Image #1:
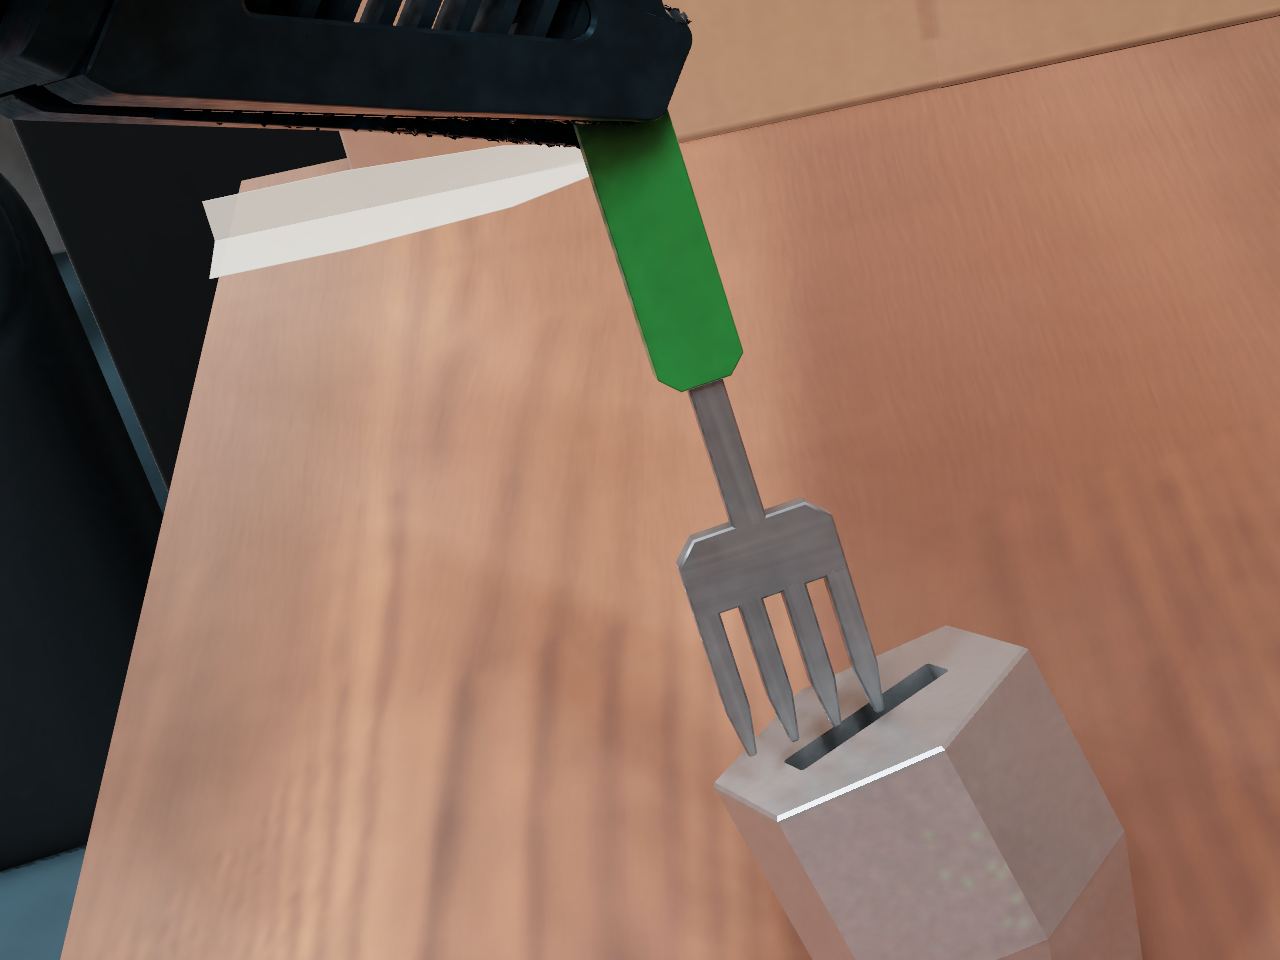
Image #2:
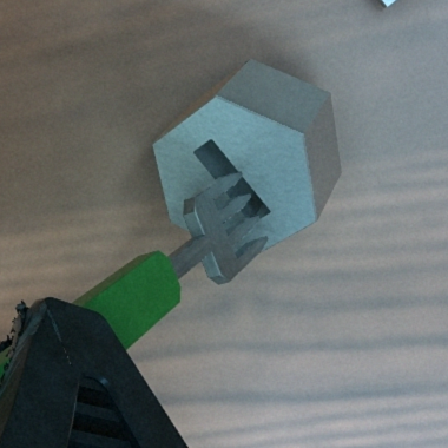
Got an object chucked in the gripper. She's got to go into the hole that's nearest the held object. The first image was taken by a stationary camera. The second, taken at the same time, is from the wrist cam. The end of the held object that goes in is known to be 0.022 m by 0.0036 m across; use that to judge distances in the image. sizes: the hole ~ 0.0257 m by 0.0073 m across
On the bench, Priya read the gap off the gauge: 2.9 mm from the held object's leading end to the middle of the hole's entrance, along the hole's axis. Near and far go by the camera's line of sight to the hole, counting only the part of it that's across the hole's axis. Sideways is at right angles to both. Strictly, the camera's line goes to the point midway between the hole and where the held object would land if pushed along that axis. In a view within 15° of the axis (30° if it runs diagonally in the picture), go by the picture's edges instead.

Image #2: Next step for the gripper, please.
Swing the object's tail end 8° right and 7° away from the camera, pivoting on its leading end. Roll it 14° counterclockwise, as seen from its tail end. Move the object 7.7 mm left and 1.6 mm towards the camera. Then guide it straight in.

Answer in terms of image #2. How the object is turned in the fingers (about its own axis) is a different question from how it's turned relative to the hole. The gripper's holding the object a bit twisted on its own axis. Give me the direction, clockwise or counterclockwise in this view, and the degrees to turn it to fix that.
Counterclockwise, 20°
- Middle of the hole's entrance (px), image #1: (865, 715)
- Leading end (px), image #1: (814, 730)
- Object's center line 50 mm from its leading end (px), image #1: (707, 394)
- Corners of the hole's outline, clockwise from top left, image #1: (782, 761), (927, 662), (949, 670), (802, 771)
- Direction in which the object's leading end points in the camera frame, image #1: [0.30, 0.92, 0.24]
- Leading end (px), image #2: (249, 207)
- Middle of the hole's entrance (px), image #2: (231, 181)
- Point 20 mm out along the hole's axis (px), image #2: (206, 216)
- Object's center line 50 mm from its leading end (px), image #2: (168, 271)
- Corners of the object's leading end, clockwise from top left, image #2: (229, 173), (241, 169), (269, 240), (257, 243)
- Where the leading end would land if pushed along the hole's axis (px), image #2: (252, 202)
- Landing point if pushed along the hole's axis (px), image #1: (824, 747)

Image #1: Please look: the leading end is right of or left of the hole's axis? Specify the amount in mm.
Left, 7.2 mm

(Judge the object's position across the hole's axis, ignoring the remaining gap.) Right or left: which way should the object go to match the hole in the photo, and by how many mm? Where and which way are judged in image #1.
Right, 7.2 mm

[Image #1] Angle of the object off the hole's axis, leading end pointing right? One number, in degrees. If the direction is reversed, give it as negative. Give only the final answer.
-11

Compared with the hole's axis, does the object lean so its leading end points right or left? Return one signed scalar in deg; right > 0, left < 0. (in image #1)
-11
